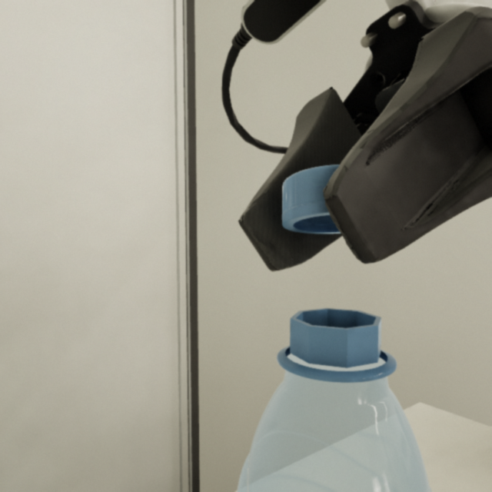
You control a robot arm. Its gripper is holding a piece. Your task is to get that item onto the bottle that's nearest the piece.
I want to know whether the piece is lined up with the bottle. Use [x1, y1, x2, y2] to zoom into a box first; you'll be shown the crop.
[250, 210, 430, 390]
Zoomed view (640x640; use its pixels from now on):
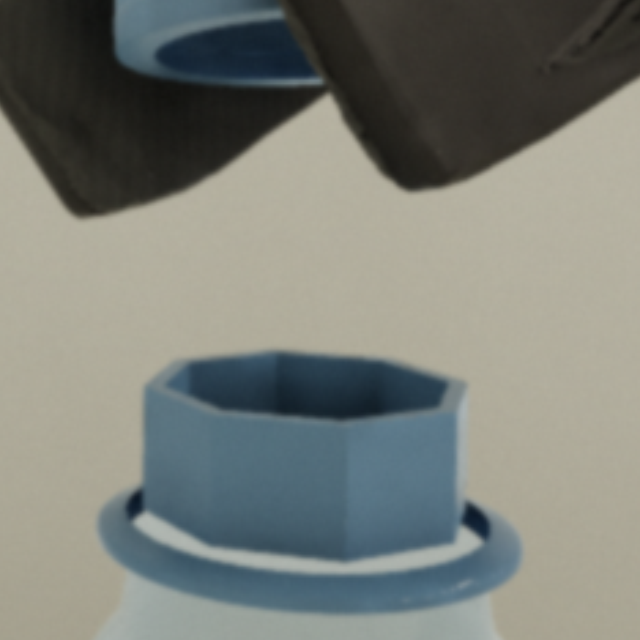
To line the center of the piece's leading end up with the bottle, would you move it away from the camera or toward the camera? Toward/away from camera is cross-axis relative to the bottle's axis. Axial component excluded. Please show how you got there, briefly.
Bottom at (307,50), bottle at (306,384)
Gap along the axis ≈ 25.8 mm
Pushed straight on, it lands at (303,362)
Its miss has a component of 21.6 px away from the camera
Scale that way ≈ 2.76 px/mm
Offset = 21.6 / 2.76 = 7.8 mm
So: Toward
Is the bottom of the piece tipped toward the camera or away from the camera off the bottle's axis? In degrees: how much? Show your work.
If it were straight, the piece would be seen about 88° from end-on
It's seen about 102° from end-on
Its rear end leans 102 - 88 = 14° away from the camera, so its bottom points toward the camera
So: Toward, 14 deg
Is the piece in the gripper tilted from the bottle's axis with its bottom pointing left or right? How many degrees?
Right, 3 deg
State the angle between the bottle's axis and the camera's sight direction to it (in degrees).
77 deg
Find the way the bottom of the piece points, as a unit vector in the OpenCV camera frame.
[0.01, 0.99, -0.16]
